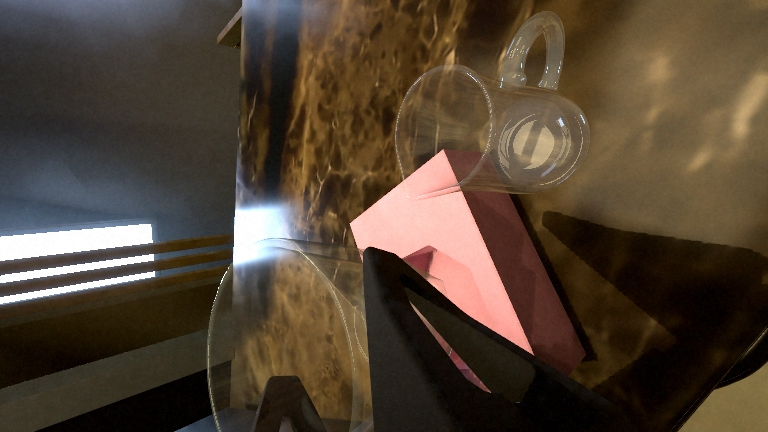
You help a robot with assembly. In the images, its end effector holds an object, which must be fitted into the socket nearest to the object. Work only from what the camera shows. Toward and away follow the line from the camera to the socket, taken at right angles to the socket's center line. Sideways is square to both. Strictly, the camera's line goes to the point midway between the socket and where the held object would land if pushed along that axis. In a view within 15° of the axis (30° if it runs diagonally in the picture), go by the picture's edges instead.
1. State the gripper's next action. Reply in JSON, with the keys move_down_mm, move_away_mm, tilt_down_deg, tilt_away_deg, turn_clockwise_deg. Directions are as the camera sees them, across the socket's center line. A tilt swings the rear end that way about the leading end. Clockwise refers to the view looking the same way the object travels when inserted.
{"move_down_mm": 0.5, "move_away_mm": 4.0, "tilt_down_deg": 4, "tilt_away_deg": 16, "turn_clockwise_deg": 0}
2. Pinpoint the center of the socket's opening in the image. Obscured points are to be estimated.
[434, 308]
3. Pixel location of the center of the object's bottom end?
[404, 320]
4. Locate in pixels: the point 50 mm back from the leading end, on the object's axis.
[336, 340]
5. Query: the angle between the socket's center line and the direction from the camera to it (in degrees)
45.1 deg
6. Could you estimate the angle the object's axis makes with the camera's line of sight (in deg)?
34.6 deg
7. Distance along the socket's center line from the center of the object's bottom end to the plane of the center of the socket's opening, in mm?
27 mm
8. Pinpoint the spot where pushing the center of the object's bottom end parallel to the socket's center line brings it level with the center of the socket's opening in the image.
[438, 305]
